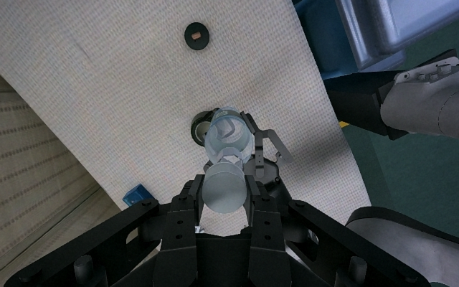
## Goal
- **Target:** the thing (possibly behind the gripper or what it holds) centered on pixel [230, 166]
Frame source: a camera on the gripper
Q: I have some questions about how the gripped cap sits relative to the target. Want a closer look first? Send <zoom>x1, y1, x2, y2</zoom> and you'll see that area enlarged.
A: <zoom>180, 130, 280, 230</zoom>
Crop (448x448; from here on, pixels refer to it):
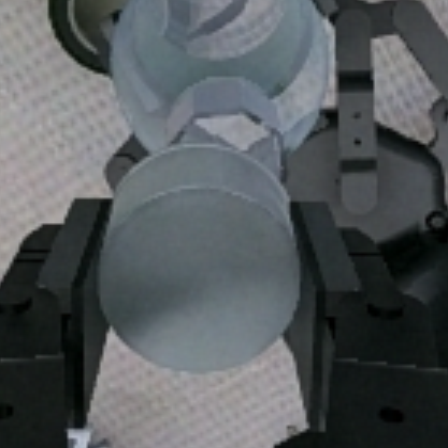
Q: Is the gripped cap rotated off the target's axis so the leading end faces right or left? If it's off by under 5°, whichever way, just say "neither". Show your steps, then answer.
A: Leading end at (200, 231)
20 mm back along its center line: (199, 279)
If it were straight, that would be at (199, 294)
The difference has a component of 0.5 px right
At about 6.36 px/mm, that's 0.5 / 6.36 = 0.1 mm
Its back end leans asin(0.1 / 20) = 0° that way
Answer: neither
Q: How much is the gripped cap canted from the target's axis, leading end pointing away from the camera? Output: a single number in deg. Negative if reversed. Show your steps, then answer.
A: Leading end at (200, 231)
20 mm back along its center line: (199, 279)
If it were straight, that would be at (199, 294)
The difference has a component of 14.0 px towards the camera
At about 5.47 px/mm, that's 14.0 / 5.47 = 2.6 mm
Its back end leans asin(2.6 / 20) = 7° that way, so its leading end points away from the camera
Answer: +7
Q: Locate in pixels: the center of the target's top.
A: (226, 165)
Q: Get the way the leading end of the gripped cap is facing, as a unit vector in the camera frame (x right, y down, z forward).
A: [-0.02, -0.19, 0.98]
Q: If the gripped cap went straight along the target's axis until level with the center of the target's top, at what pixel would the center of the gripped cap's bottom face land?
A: (201, 164)
